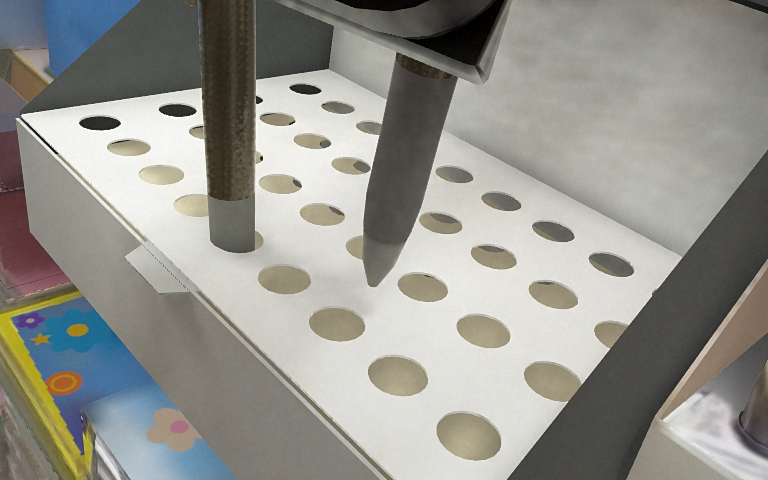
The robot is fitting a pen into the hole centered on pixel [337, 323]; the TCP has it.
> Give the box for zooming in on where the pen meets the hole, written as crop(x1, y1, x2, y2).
crop(260, 60, 540, 340)
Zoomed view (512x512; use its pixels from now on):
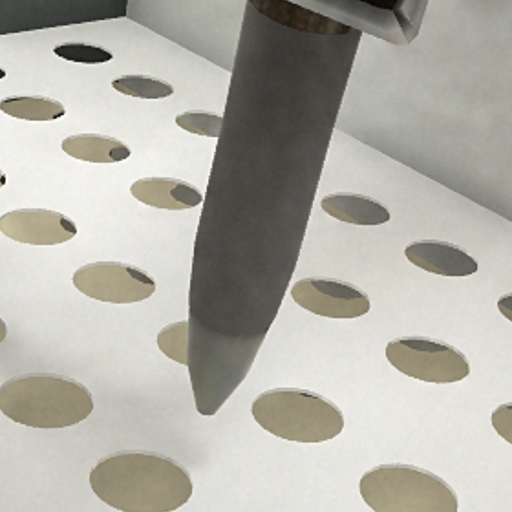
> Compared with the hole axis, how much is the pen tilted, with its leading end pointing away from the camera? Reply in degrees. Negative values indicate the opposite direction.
+7
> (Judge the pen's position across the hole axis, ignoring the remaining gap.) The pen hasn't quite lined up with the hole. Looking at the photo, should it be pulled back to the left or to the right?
It should be pulled back to the left.
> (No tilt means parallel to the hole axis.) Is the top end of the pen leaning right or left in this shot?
Right.
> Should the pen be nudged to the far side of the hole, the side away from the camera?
No
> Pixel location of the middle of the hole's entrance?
(141, 481)
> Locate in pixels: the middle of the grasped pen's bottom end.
(206, 408)
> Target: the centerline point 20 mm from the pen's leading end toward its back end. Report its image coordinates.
(241, 268)
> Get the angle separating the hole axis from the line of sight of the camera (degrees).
52
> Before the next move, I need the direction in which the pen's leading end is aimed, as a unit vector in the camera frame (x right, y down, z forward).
[-0.19, 0.77, 0.61]
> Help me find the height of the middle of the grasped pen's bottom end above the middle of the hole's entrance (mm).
9
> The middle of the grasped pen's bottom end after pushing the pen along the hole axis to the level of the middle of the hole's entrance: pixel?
(196, 470)
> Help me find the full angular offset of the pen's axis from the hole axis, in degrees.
8
